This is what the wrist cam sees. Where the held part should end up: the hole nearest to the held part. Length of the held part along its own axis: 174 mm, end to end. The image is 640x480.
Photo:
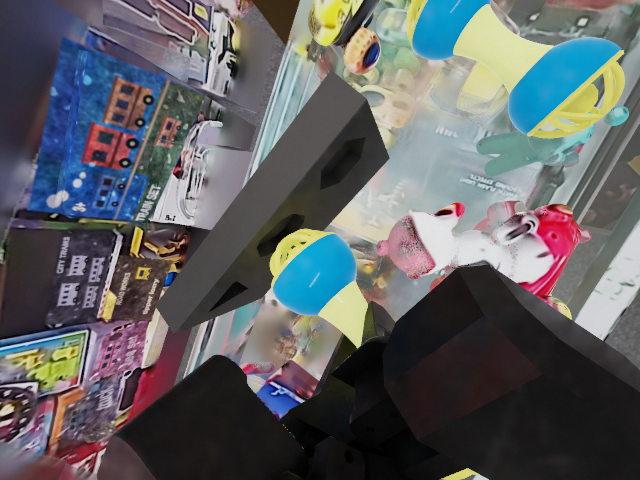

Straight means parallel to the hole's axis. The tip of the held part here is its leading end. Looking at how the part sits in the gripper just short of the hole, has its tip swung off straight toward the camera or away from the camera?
Its tip has swung 5° away from the camera.

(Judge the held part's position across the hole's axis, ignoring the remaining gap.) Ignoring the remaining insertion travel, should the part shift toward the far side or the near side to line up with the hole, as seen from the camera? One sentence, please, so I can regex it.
It should shift toward the far side.

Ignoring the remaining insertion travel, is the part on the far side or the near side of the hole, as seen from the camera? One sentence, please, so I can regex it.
It is on the near side.
